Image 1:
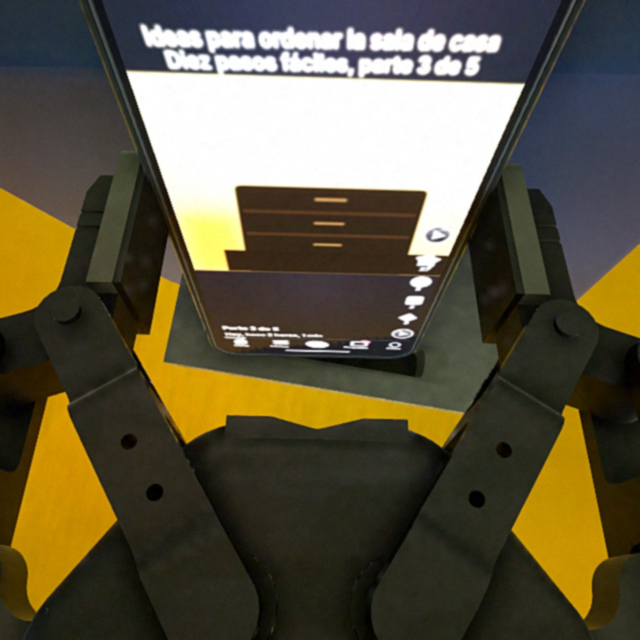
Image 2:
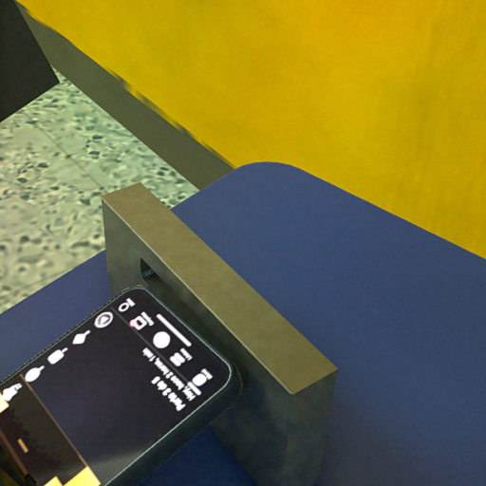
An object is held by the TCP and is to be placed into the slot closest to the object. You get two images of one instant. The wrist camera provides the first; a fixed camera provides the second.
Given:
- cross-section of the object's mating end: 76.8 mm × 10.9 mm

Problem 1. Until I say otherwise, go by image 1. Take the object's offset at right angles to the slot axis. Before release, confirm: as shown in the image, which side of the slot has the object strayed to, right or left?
Left

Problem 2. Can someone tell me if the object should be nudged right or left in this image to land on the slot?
It should be nudged right.

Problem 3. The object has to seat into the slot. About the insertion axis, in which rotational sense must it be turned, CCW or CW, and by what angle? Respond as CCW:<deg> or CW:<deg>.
CW:8

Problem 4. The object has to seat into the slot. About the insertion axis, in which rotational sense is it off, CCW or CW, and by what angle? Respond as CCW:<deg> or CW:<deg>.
CCW:8

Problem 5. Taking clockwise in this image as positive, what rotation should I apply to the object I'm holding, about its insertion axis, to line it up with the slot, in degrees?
+8°

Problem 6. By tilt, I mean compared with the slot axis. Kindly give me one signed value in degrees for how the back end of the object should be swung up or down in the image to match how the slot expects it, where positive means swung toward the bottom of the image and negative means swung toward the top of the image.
+18°

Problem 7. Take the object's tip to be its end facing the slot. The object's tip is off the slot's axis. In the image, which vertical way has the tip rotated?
Down

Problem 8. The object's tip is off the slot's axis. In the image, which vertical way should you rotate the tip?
Up
